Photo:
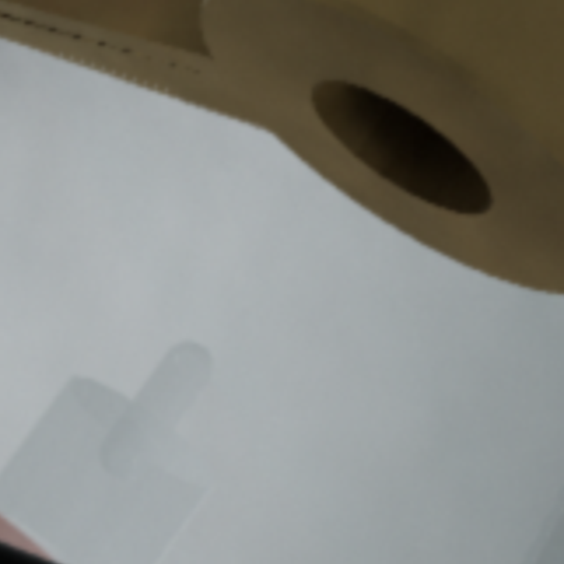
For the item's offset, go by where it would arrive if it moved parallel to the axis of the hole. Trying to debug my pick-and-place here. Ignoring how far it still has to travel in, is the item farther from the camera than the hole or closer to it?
Farther

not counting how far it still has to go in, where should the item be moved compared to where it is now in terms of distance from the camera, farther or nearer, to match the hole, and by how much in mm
nearer, 3.7 mm

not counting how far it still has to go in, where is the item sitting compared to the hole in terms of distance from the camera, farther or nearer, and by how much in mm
farther, 3.7 mm

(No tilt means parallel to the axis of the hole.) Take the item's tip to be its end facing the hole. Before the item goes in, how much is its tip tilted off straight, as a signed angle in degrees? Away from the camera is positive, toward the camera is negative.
+8°

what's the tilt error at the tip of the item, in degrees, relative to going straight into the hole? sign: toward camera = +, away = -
-8°

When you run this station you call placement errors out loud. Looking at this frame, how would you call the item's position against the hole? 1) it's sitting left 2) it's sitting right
1

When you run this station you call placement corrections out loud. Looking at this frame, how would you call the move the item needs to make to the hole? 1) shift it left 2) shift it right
2

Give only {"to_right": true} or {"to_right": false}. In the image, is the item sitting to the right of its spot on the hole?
{"to_right": false}
